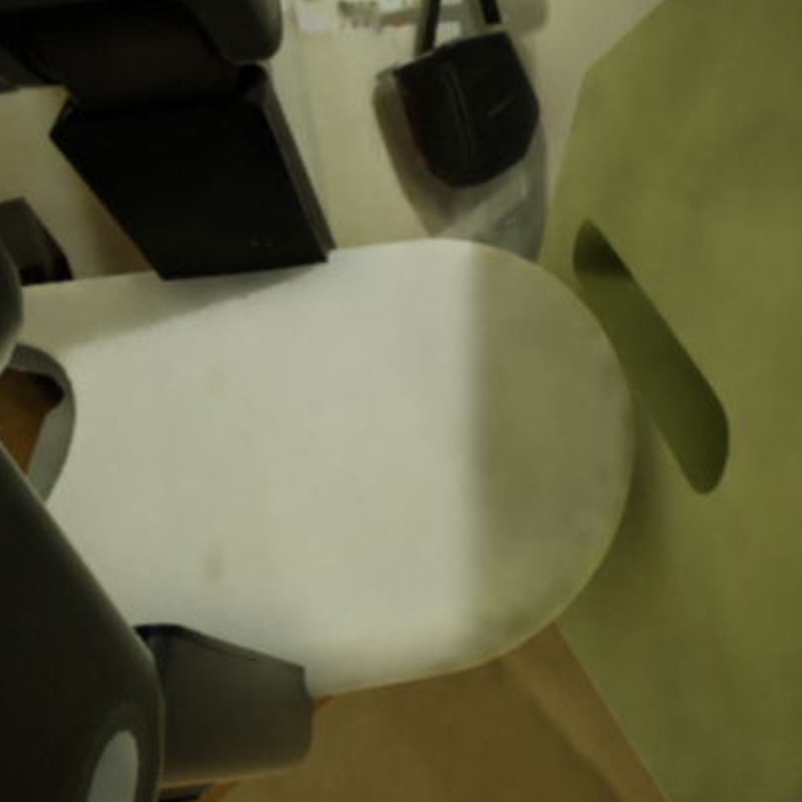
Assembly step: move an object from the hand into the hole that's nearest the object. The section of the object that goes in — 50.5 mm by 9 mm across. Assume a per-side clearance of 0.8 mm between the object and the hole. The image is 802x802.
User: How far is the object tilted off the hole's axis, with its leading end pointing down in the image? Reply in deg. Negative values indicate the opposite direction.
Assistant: -12.3
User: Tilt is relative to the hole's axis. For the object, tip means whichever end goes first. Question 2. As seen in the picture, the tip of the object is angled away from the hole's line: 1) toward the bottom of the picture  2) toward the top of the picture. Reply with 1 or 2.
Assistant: 2
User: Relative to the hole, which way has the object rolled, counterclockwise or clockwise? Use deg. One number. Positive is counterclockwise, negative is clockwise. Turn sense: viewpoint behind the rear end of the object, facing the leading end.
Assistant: -28.6
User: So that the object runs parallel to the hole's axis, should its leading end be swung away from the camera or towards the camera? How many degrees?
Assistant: Away, 9.6°
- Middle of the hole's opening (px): (628, 319)
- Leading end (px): (625, 385)
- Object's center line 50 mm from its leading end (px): (217, 442)
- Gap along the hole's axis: 0 mm
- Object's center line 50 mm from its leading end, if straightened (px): (206, 350)
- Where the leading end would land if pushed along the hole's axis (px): (629, 386)
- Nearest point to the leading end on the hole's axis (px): (625, 319)
